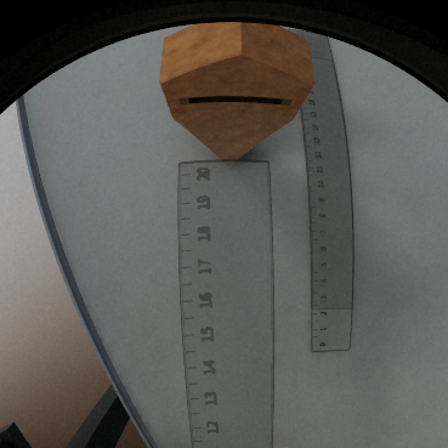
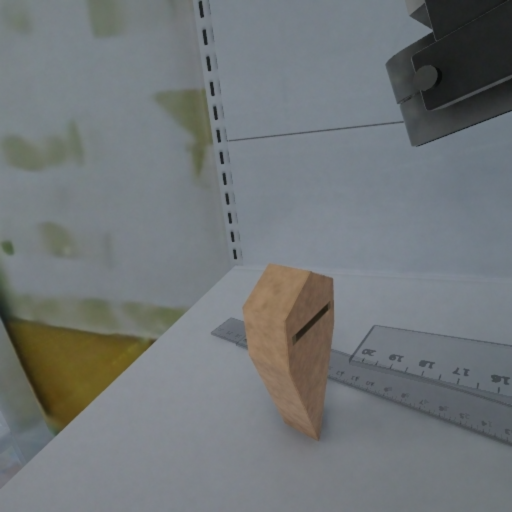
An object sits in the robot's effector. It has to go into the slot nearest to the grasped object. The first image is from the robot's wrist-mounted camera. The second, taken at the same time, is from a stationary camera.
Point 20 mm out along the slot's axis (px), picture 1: (236, 148)
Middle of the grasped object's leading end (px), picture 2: (362, 343)
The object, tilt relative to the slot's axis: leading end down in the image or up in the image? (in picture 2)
Down
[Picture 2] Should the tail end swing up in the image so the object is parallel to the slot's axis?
No
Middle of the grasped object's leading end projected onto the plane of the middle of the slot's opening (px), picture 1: (223, 99)
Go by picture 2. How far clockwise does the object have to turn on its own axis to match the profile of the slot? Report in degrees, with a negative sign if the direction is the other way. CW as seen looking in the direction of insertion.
0
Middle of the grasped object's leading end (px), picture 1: (224, 160)
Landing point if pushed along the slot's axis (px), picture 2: (308, 326)
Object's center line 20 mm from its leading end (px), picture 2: (415, 353)
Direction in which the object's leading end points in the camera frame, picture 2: [-0.76, -0.01, 0.65]
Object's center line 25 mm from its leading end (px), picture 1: (225, 233)
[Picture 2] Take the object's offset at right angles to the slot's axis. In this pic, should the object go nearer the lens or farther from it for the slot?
Farther
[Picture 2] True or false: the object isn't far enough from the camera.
True
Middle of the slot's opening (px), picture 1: (235, 99)
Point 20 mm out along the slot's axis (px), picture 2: (355, 333)
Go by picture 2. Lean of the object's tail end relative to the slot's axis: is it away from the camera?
No
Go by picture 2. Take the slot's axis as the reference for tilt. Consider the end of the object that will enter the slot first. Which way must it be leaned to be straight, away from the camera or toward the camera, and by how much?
Toward the camera, 5°
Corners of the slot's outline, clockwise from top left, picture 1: (188, 98), (283, 99), (281, 104), (189, 103)
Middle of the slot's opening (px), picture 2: (313, 321)
